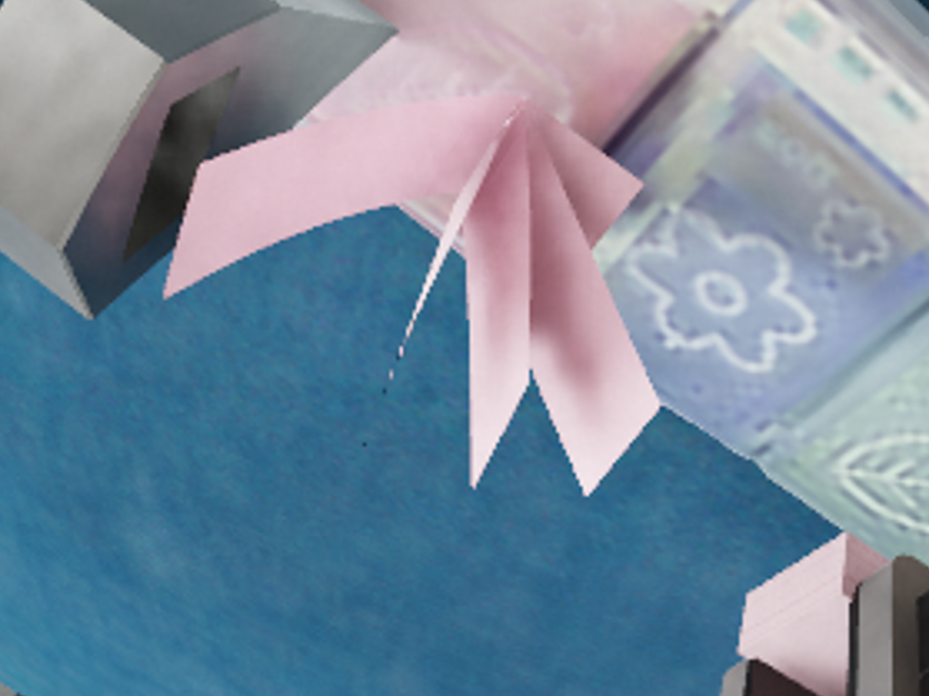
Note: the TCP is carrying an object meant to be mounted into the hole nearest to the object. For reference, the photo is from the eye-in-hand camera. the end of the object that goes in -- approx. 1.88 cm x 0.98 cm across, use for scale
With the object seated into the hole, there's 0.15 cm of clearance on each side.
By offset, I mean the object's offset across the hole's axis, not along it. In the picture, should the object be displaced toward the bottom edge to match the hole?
No
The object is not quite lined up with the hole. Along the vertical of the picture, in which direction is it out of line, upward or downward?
Downward
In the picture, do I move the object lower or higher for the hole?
Move it higher in the picture.
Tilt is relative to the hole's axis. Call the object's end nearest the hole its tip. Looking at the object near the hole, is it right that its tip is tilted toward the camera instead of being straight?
Yes
